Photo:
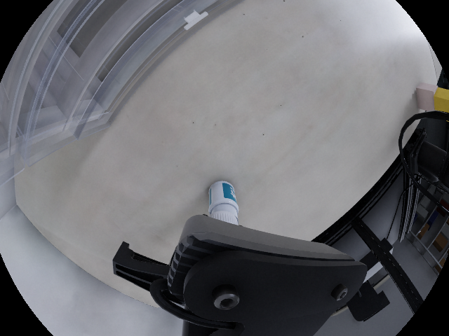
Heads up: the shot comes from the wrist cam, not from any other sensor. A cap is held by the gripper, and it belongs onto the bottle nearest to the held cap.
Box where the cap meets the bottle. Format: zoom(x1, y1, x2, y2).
zoom(170, 170, 270, 270)
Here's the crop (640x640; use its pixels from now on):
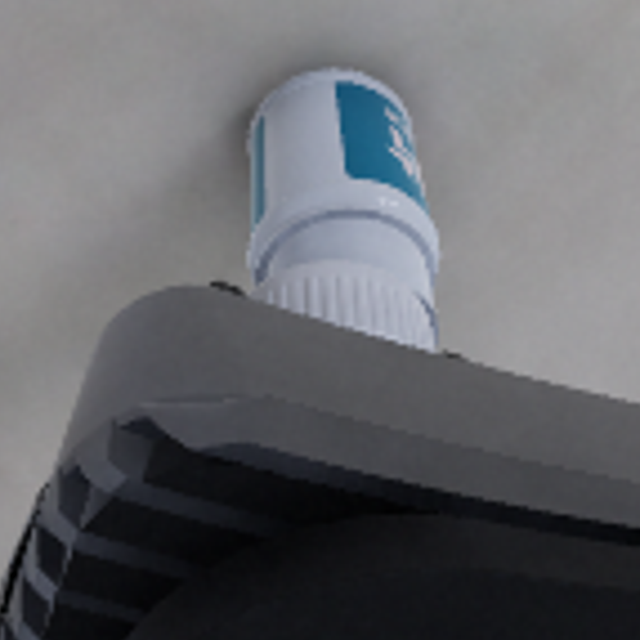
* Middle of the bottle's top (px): (353, 339)
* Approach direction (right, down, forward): [-0.08, -0.42, 0.91]
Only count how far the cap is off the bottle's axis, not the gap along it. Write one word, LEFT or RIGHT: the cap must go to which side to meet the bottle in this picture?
RIGHT
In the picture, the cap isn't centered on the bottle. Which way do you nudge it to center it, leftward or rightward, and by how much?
Rightward, 4.2 mm
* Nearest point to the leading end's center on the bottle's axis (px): (354, 345)
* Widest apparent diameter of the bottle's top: 173 px
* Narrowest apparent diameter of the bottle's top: 121 px
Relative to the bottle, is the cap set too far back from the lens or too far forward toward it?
Too far forward toward the lens, 2.2 mm.
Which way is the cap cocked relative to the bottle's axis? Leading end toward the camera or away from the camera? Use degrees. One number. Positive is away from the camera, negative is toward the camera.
+3
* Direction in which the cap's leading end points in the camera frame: [-0.07, -0.37, 0.93]
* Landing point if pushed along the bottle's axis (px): (329, 333)
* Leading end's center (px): (329, 338)
